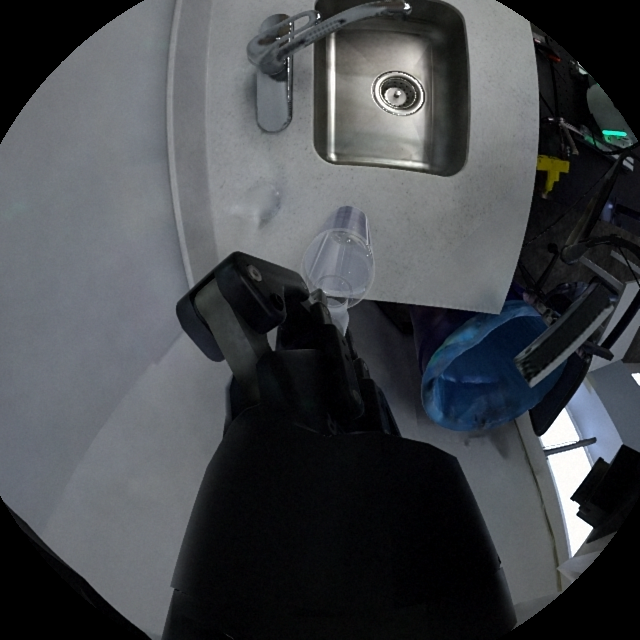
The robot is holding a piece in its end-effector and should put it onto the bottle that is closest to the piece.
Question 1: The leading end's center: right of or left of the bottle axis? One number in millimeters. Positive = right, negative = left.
0.2
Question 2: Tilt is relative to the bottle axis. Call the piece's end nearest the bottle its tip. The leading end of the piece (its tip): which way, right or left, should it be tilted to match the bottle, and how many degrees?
Left, 6°
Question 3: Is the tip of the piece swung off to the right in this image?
Yes.
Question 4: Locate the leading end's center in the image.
(327, 316)
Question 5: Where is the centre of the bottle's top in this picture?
(332, 294)
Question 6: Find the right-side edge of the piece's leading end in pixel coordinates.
(348, 322)
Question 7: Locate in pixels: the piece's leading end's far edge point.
(323, 332)
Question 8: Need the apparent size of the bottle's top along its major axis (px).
42 px
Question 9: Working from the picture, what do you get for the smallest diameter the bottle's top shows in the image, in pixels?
37 px
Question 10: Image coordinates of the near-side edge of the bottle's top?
(336, 275)
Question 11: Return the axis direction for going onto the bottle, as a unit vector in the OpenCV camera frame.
[0.15, -0.55, 0.82]
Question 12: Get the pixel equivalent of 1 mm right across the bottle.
1.3
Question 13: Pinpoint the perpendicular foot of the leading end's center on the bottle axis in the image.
(327, 316)
